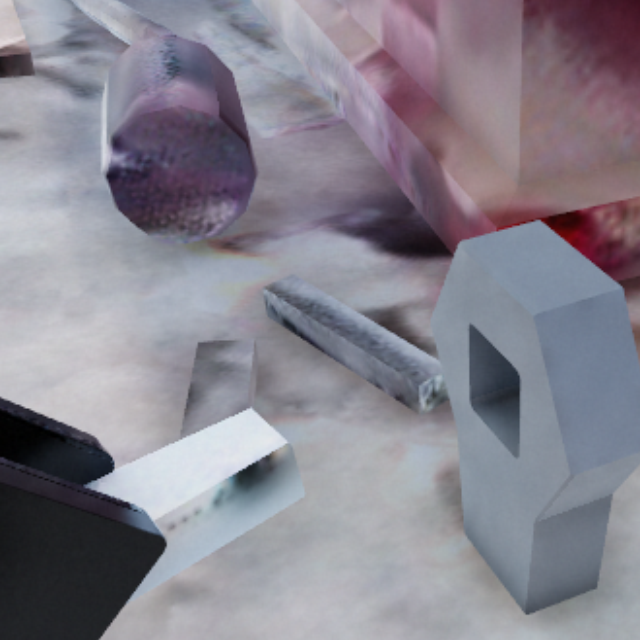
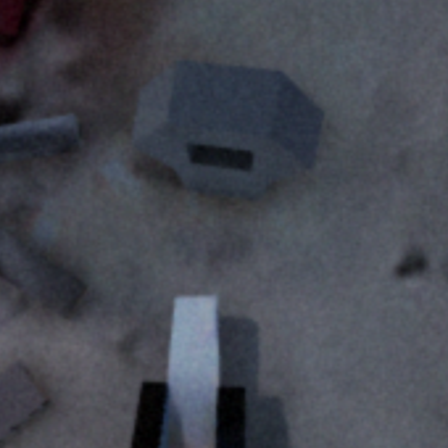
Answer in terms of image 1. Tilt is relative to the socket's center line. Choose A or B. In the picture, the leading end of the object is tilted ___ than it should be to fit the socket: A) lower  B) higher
B

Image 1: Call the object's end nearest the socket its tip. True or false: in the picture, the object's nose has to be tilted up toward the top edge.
False

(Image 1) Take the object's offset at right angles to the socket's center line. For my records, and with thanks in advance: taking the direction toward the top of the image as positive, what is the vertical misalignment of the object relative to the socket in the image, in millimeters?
+1 mm

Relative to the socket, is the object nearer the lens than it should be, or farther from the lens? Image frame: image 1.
Nearer
